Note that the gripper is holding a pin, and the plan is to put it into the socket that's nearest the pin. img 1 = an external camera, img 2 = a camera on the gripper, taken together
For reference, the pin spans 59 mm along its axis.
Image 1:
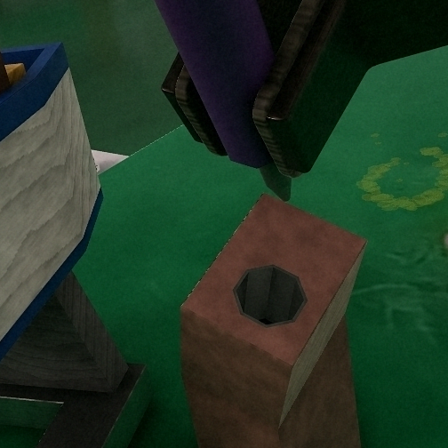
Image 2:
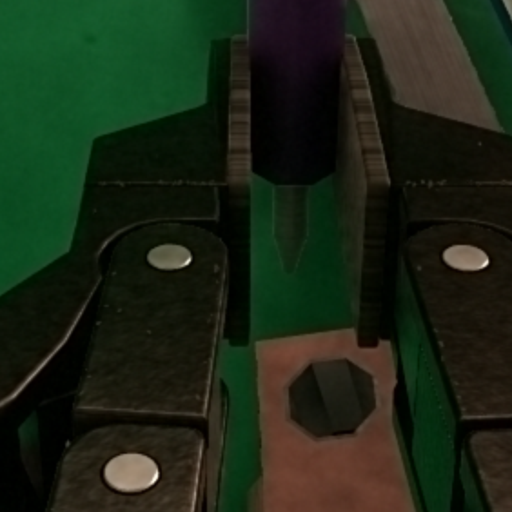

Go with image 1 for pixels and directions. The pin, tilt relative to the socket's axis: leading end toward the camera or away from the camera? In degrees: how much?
9 degrees away
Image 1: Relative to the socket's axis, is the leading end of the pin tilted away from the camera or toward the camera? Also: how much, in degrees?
9 degrees away
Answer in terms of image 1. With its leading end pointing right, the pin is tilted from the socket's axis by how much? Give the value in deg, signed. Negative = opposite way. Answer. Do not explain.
17
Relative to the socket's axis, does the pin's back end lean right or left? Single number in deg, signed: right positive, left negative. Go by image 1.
-17
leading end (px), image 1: (285,197)
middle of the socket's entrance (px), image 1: (269,295)
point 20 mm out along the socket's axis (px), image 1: (279,236)
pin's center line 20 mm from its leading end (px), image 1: (257,125)
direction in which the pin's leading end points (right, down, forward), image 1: [0.34, 0.52, 0.78]
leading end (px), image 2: (289,269)
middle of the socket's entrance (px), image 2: (331,397)
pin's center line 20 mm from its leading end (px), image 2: (292,142)
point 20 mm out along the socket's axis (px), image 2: (306,321)
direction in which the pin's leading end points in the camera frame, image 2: [0.03, 0.83, 0.55]
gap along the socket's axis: 31.5 mm
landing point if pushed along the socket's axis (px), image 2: (329,395)
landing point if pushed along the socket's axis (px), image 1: (269,297)
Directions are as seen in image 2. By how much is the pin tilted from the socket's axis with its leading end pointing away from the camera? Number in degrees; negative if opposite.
-12
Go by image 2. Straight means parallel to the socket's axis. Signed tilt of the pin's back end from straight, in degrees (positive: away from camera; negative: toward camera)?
+12°
